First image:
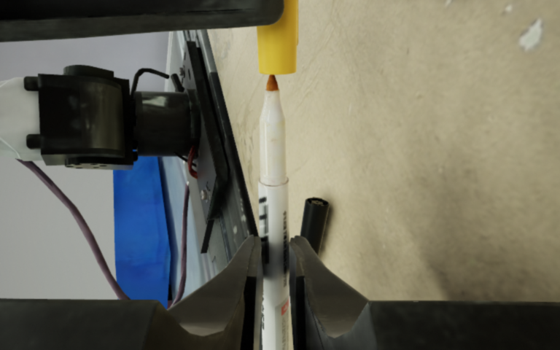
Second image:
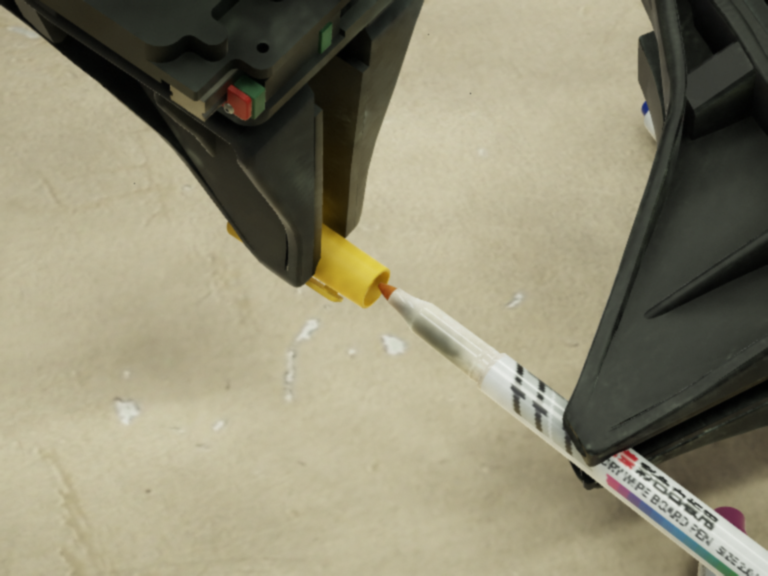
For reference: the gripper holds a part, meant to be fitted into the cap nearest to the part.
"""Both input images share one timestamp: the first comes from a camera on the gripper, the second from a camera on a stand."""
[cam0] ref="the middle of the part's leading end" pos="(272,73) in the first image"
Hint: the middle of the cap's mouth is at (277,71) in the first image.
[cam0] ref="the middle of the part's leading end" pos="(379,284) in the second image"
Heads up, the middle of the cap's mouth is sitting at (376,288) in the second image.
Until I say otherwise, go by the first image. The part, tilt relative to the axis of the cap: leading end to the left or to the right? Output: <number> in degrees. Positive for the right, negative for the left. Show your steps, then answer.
Leading end at (272,73)
50 mm back along its center line: (274,222)
If it were straight, that would be at (276,228)
The difference has a component of 2.0 px to the left
At about 3.0 px/mm, that's 2.0 / 3.0 = 0.7 mm
Its tail end leans asin(0.7 / 50) = 1° that way, so its leading end points to the right
Answer: 1

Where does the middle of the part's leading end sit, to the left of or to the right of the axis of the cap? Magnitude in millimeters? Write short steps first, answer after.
Leading end at (272,73), cap at (277,71)
Gap along the axis ≈ 0.4 mm
Pushed straight in, it lands at (272,72)
Its miss has a component of 5.7 px to the left
Scale that way ≈ 3.49 px/mm
Offset = 5.7 / 3.49 = 1.6 mm
Answer: Left, 1.6 mm

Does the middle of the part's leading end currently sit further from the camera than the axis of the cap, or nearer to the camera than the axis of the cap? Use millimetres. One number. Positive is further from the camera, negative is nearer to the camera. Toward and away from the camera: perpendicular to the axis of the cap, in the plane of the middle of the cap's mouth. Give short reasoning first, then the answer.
The first image: leading end at (272,73), cap at (277,71)
The second image: leading end at (379,284), cap at (376,288)
Let g be the gap along the axis, d the offset away from the first image's camera, and s the offset to the right in the first image
s ≈ -1.6 mm
In the first image it looks 0.5 mm out along the axis: 0.99 g - 0.14 d = 0.5
In the second image it looks -1.2 mm across the axis (down is positive): 0.93 d + 0.36 s = -1.2
Solving: g = 0.4 mm, d = -0.7 mm
Answer: -0.7

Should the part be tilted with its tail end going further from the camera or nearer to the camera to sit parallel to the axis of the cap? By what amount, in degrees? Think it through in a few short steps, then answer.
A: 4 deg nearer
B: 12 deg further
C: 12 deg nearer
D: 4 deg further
Leading end at (272,73)
50 mm back along its center line: (274,222)
If it were straight, that would be at (276,228)
The difference has a component of 5.1 px further from the camera
At about 1.43 px/mm, that's 5.1 / 1.43 = 3.6 mm
Its tail end leans asin(3.6 / 50) = 4° that way, so its leading end points nearer to the camera
Answer: A

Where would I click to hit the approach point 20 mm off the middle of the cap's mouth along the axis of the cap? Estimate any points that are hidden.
(279,138)

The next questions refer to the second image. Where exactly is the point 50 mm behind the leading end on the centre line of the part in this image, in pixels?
(547,413)

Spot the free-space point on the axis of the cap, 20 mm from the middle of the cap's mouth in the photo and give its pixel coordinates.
(446,335)

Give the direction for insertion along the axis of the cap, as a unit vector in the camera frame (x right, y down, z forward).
[-0.79, -0.53, 0.31]

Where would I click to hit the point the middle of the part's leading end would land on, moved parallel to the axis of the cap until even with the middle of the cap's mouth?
(377,283)
